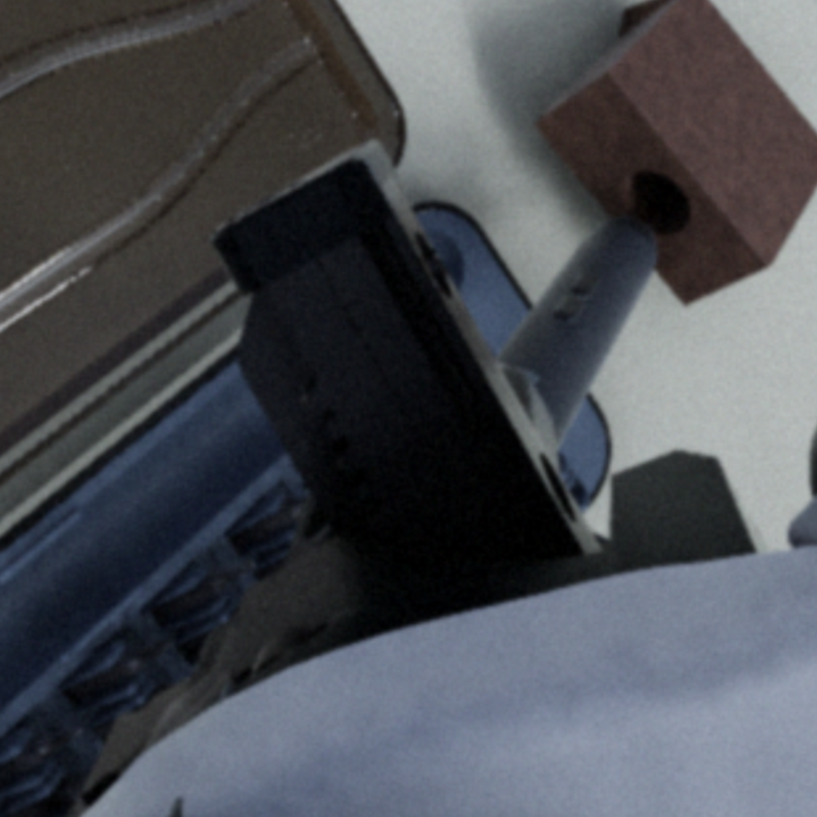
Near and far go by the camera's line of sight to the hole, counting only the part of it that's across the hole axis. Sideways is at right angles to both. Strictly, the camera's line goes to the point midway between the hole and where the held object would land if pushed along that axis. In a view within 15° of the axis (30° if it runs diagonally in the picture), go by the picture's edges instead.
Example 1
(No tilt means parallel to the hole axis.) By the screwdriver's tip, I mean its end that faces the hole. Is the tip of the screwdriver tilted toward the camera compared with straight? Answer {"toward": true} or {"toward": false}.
{"toward": false}
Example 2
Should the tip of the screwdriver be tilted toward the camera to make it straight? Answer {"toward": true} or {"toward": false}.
{"toward": true}
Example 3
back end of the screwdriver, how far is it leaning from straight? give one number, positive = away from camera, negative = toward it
-21°
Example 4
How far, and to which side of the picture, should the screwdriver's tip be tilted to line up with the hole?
2° to the right
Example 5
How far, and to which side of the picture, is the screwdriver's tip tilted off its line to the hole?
2° to the left
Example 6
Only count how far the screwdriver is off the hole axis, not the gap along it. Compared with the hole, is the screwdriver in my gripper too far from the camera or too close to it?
It's too far from the camera.
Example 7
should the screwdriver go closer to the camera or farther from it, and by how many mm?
closer to the camera, 4.5 mm
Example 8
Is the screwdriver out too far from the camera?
Yes
